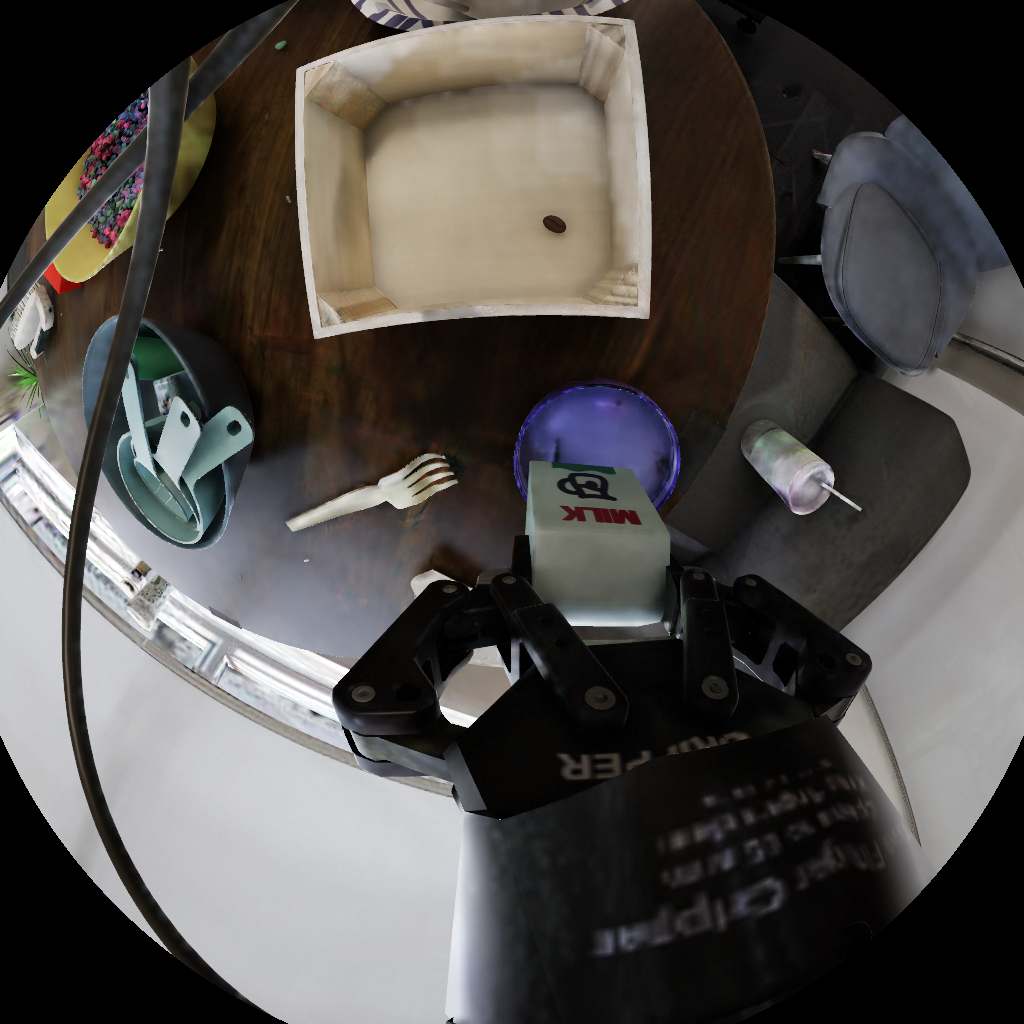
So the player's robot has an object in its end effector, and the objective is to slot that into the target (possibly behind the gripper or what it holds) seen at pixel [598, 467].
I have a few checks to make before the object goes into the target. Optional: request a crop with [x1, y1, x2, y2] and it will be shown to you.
[320, 270, 760, 710]
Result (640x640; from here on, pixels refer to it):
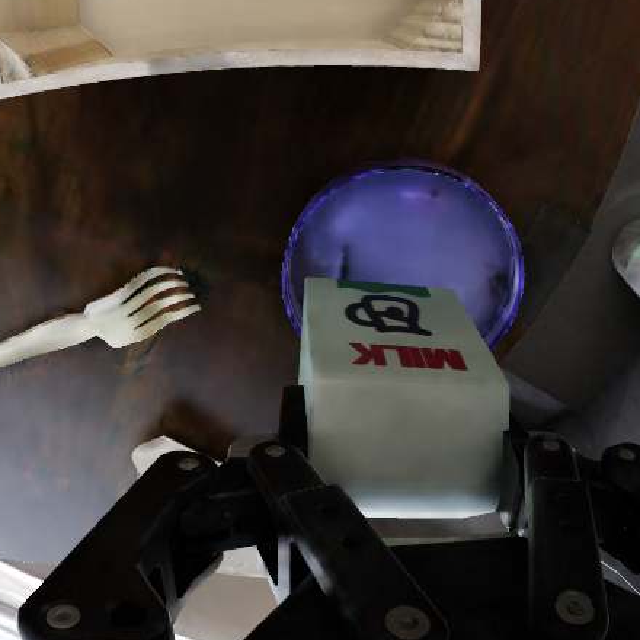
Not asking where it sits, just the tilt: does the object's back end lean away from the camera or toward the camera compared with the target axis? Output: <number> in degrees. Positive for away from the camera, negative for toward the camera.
-1.2
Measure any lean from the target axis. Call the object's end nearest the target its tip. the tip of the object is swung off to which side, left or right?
left
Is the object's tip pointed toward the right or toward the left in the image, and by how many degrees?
Toward the left, 3.8°
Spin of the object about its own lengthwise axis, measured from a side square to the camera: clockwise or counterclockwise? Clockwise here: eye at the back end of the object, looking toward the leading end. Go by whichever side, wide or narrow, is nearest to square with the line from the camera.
Clockwise
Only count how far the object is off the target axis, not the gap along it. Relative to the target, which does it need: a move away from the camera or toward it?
toward
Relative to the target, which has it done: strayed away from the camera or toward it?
away
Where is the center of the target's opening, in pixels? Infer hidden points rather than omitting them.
(405, 287)
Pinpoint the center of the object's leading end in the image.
(373, 346)
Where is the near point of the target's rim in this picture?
(386, 171)
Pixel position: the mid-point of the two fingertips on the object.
(385, 410)
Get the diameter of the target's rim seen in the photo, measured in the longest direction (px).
235 px
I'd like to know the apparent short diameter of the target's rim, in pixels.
211 px
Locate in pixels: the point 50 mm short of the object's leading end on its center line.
(392, 442)
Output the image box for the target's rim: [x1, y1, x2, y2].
[287, 170, 520, 383]
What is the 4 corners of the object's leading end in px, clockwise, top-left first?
(305, 275), (457, 287), (429, 406), (294, 399)
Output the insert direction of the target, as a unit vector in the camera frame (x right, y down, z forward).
[0.09, -0.56, 0.82]
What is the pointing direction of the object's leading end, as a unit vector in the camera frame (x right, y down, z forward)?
[0.03, -0.54, 0.84]
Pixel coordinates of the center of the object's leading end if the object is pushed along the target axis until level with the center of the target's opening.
(369, 308)
